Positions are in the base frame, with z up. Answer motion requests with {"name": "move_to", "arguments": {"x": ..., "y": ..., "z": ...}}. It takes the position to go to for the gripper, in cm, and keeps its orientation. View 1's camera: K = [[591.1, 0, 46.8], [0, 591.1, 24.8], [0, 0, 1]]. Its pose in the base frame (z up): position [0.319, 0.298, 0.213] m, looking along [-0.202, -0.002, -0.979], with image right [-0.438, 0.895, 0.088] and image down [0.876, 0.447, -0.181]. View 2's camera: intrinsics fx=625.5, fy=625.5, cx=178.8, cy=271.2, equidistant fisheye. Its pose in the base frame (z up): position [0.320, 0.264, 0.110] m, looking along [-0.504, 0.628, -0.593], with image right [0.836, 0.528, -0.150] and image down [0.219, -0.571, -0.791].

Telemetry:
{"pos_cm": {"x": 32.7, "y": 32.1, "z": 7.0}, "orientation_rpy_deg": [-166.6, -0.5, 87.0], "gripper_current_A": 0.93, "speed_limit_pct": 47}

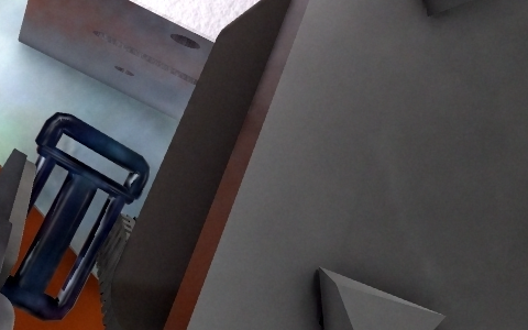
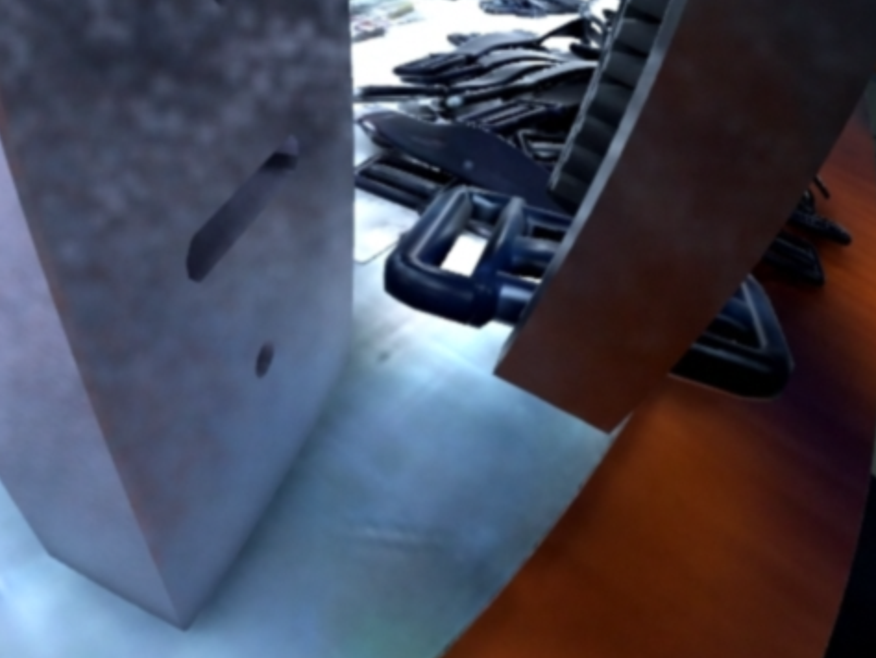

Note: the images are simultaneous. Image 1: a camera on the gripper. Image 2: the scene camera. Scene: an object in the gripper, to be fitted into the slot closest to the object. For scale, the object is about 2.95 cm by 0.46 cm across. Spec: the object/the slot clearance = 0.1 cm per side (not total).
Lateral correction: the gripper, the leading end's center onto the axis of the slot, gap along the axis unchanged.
{"name": "move_to", "arguments": {"x": 32.7, "y": 32.3, "z": 6.8}}
